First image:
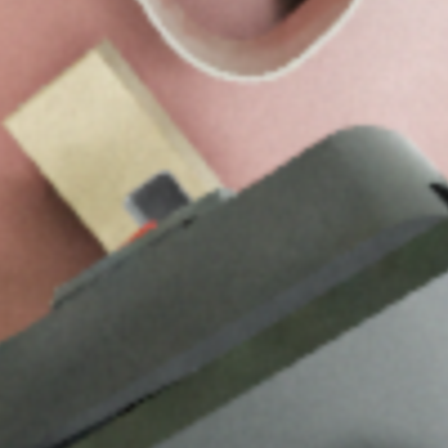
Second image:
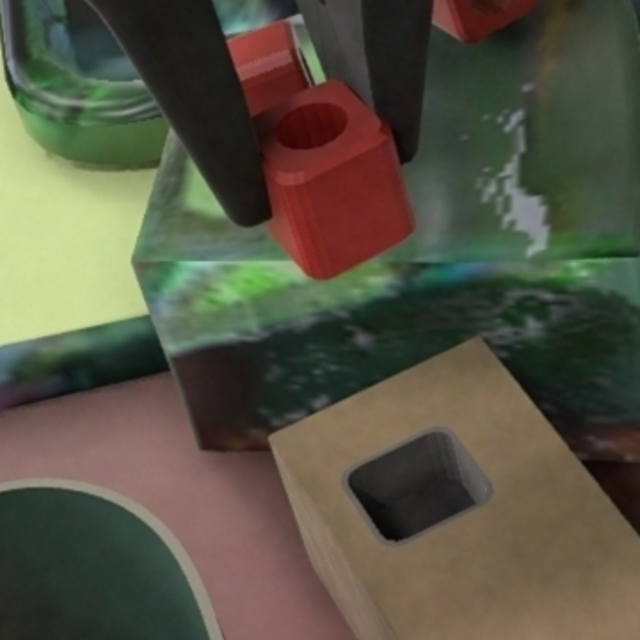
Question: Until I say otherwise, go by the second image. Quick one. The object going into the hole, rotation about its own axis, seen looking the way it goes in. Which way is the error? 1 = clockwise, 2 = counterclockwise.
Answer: 2
